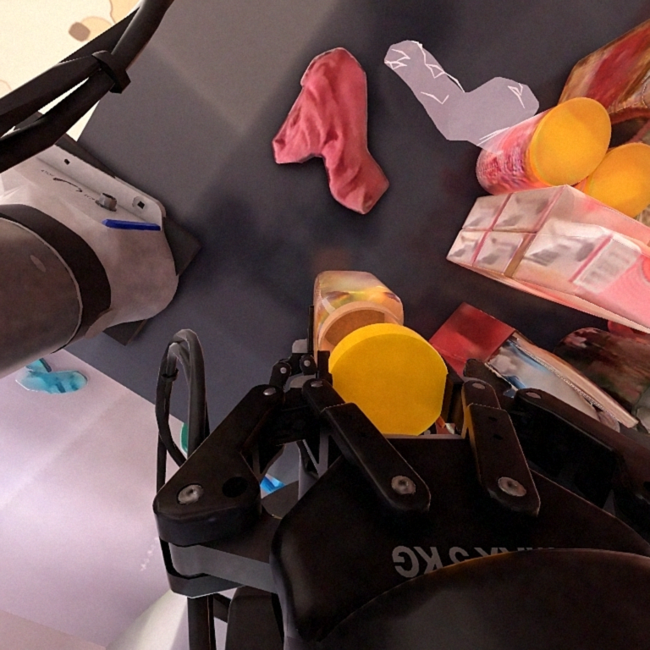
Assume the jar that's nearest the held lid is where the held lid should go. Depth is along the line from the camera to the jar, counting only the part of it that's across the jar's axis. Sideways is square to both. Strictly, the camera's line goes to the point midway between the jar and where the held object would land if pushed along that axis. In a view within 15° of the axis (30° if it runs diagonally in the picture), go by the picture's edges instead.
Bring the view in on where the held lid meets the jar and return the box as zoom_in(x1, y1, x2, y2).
zoom_in(300, 240, 510, 450)
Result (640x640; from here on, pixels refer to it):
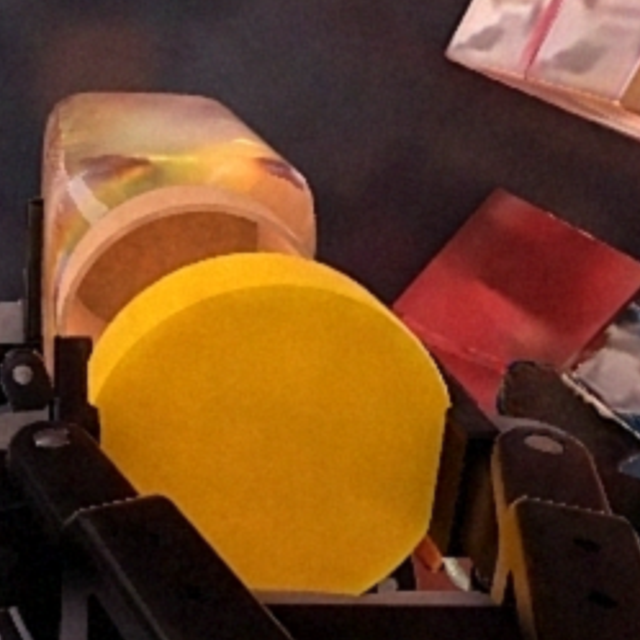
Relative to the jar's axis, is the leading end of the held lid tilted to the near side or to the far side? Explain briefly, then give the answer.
If it were straight, the held lid would be seen about 33° from end-on
It's seen about 28° from end-on
Its tail end leans 33 - 28 = 5° to the near side, so its leading end points to the far side
Answer: far side
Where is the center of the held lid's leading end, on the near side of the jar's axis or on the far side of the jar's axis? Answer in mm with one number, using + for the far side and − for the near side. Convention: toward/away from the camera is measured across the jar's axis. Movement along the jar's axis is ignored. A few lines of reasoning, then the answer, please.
Leading end at [247, 418], jar at [195, 335]
Gap along the axis ≈ 25.1 mm
Pushed straight on, it lands at [219, 353]
Its miss has a component of 26.2 px to the far side
Scale that way ≈ 4.56 px/mm
Offset = 26.2 / 4.56 = 5.7 mm
Answer: 5.7
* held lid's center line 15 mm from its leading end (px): [266, 461]
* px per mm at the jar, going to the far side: 4.6
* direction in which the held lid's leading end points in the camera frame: [-0.01, -0.28, 0.96]
